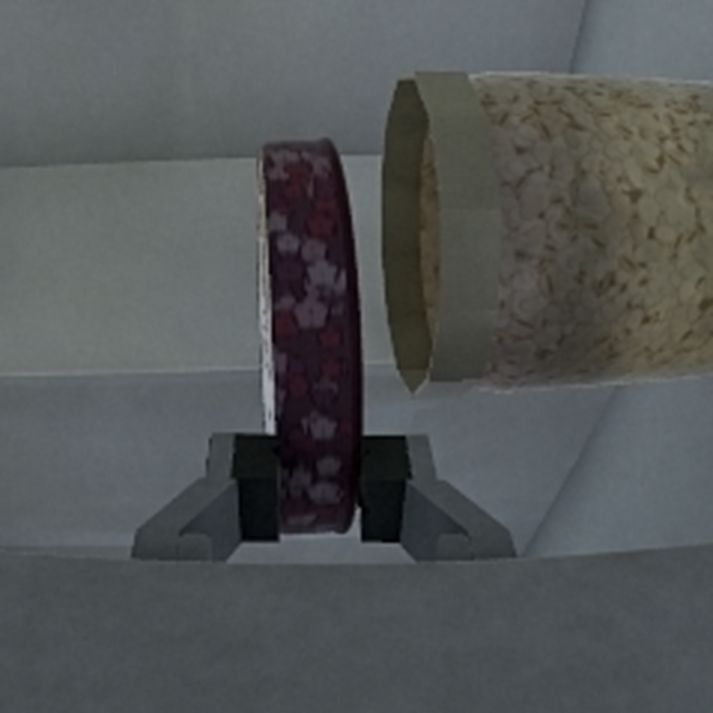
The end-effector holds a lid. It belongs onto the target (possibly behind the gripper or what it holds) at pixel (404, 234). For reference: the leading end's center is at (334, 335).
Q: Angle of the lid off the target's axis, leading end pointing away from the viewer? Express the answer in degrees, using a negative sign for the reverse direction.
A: 1
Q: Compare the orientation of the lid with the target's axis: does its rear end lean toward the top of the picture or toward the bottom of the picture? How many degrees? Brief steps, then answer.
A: Leading end at (334, 335)
10 mm back along its center line: (296, 337)
If it were straight, that would be at (296, 337)
The difference has a component of 0.3 px toward the bottom of the picture
At about 3.82 px/mm, that's 0.3 / 3.82 = 0.1 mm
Its rear end leans asin(0.1 / 10) = 1° that way, so its leading end points toward the top of the picture
So: 1° down
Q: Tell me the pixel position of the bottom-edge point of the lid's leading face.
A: (341, 526)
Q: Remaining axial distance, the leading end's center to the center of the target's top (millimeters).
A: 23.0 mm
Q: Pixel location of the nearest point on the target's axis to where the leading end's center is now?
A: (324, 236)
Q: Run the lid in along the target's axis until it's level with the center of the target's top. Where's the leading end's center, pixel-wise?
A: (420, 332)
